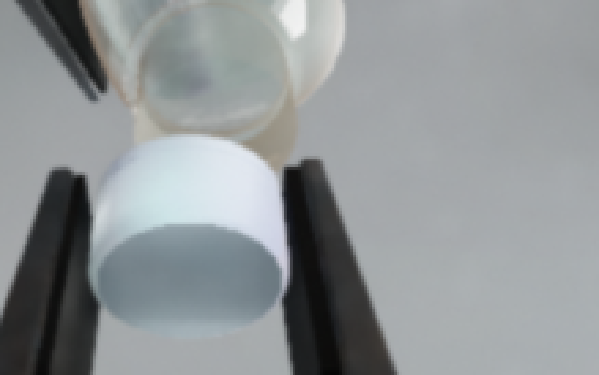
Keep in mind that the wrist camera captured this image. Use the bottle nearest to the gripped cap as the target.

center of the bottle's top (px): (216, 132)
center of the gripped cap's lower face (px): (189, 205)
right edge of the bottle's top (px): (298, 130)
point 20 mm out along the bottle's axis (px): (220, 195)
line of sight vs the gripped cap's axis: 46°
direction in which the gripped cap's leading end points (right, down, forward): [-0.02, -0.78, 0.63]
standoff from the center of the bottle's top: 9 mm
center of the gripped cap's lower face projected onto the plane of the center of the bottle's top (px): (188, 177)
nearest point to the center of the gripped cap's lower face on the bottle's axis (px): (218, 160)

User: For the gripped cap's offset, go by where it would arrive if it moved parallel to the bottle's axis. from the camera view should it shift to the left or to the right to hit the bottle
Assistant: to the right

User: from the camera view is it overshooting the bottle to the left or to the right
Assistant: to the left

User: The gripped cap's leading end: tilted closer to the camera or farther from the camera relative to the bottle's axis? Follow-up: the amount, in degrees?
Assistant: closer, 7°

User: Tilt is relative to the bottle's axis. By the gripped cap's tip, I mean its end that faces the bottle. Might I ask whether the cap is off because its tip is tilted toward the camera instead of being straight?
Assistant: Yes

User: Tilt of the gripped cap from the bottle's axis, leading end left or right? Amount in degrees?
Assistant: 0°

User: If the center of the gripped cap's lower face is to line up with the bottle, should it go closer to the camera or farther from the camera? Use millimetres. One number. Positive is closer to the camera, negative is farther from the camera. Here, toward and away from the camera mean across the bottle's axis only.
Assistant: +11
